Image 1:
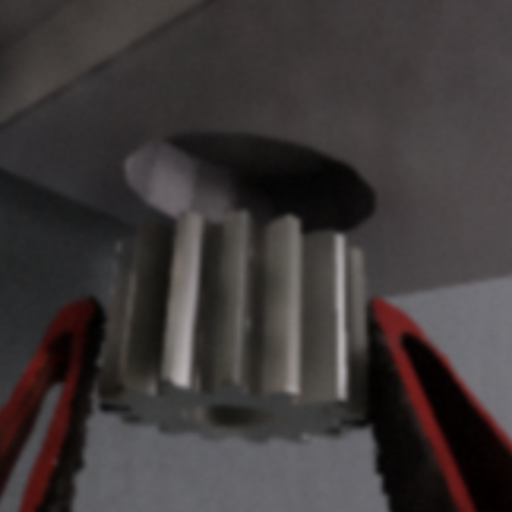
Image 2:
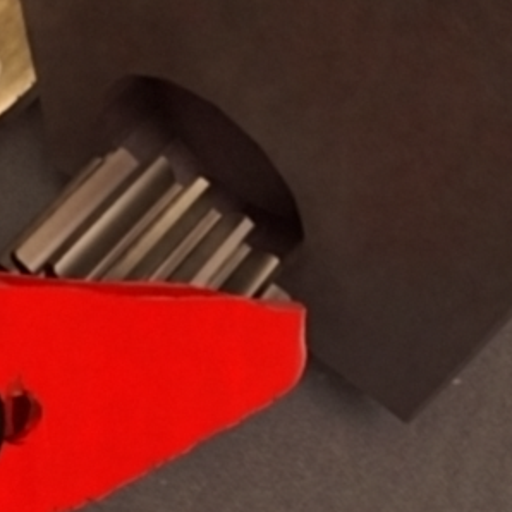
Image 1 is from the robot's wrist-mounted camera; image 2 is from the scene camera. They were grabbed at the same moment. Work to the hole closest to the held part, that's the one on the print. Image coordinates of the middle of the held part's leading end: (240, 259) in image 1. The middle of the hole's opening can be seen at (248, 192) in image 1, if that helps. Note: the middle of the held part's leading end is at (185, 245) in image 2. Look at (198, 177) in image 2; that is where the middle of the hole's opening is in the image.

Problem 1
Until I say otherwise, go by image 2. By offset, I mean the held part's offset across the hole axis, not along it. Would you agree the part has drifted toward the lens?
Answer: No
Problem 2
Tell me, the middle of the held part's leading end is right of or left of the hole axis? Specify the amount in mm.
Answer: 6.3 mm right
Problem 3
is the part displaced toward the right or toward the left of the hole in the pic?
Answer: toward the right
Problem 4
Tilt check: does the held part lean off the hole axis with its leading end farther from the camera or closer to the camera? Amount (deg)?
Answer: 5° farther
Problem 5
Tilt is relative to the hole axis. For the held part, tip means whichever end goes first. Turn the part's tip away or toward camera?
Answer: toward
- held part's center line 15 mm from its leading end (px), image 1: (236, 348)
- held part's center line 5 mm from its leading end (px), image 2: (167, 265)
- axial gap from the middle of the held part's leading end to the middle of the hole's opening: 9.3 mm
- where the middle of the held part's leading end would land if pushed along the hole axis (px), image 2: (218, 209)
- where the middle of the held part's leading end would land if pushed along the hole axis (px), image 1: (247, 208)
